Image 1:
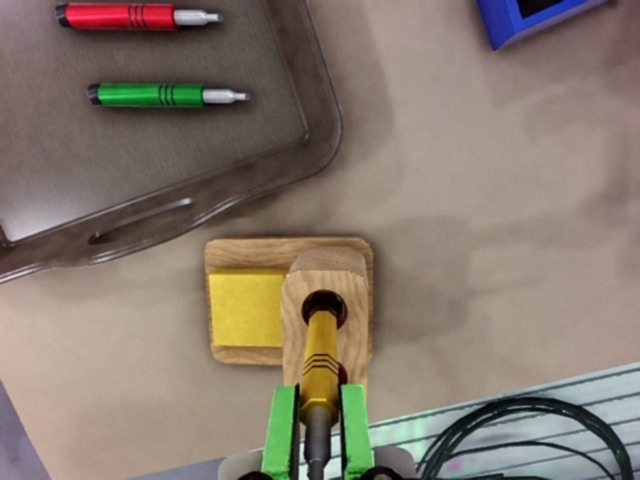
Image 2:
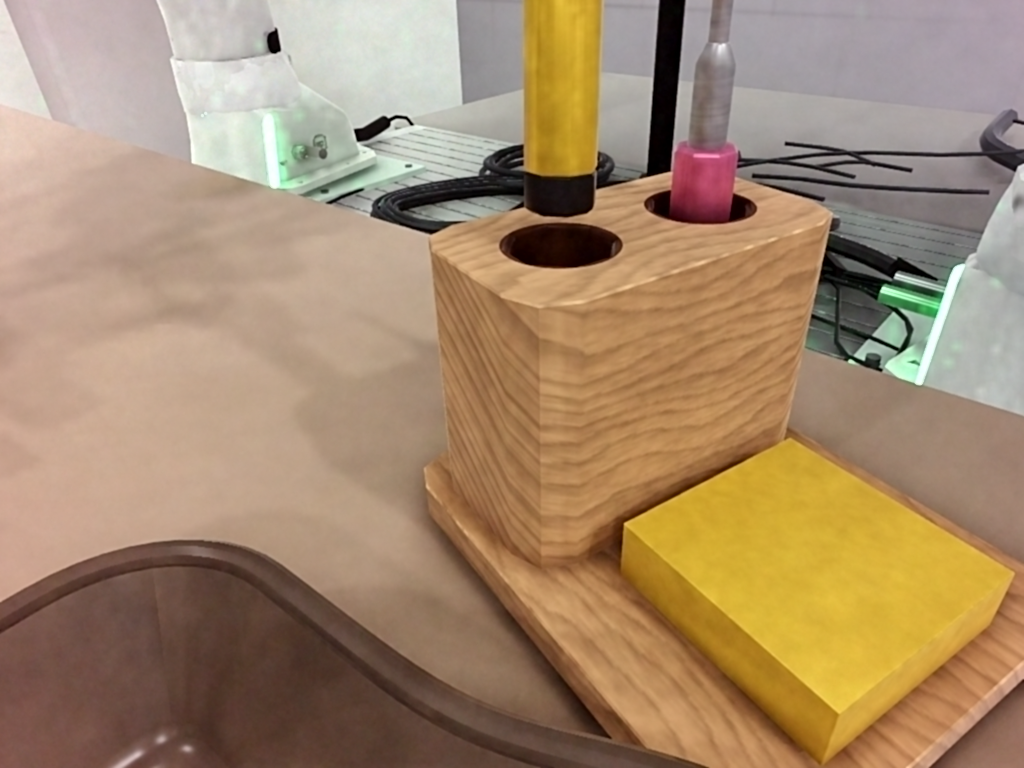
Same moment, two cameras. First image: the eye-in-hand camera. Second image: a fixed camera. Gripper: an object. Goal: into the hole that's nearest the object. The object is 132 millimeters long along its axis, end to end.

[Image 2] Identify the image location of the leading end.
(559, 209)

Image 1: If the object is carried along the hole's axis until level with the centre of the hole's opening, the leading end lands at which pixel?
(324, 311)

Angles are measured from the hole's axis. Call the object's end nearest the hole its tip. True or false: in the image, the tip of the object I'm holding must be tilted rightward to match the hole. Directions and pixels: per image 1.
True

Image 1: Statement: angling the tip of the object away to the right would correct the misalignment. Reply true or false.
true

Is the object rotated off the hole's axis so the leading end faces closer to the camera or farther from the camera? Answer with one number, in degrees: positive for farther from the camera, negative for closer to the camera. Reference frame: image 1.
-3

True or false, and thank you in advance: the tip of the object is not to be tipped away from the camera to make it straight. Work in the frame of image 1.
False

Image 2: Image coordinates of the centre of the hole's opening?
(560, 244)

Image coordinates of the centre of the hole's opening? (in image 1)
(324, 311)

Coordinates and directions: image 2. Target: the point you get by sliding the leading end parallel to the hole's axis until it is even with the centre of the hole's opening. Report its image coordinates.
(559, 244)

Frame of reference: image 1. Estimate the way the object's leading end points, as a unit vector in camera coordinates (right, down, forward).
[0.03, -0.25, 0.97]

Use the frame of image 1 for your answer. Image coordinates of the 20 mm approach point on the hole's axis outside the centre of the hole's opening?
(321, 327)

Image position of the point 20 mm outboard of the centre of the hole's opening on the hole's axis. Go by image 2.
(561, 140)

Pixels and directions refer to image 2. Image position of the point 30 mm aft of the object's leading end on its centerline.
(563, 36)

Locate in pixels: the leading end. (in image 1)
(323, 316)

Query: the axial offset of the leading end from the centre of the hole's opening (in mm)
7.0 mm
